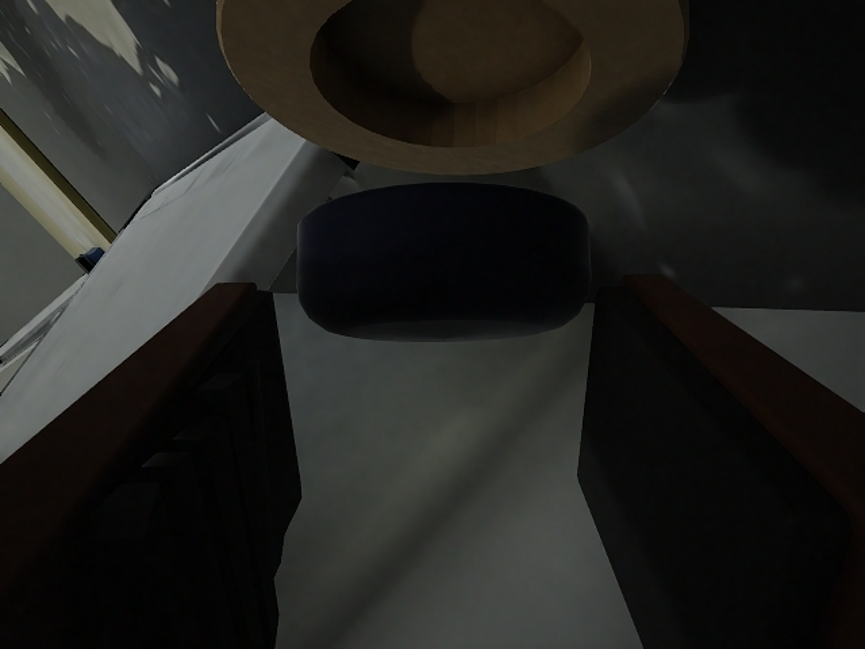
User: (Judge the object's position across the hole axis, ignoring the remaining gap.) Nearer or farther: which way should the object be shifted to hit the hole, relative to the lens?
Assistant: Farther
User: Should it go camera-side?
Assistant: No.
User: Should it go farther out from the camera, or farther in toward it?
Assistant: Farther out from the camera, 1.9 mm.
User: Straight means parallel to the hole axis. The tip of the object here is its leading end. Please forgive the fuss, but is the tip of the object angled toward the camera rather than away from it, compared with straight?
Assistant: Yes
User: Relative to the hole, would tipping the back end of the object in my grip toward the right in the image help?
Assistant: No
